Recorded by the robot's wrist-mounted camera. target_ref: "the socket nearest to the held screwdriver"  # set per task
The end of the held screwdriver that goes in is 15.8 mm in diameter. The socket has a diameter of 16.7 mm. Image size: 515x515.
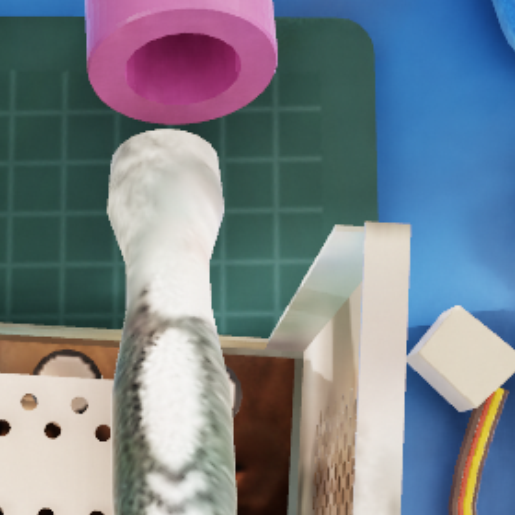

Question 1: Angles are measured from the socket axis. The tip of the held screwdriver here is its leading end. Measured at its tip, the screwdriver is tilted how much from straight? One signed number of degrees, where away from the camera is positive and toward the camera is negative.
+7.0°

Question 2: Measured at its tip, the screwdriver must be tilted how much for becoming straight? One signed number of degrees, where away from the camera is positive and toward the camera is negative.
-7.0°

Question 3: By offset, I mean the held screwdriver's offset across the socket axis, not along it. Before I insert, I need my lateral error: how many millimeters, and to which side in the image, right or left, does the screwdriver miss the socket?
3.4 mm, left
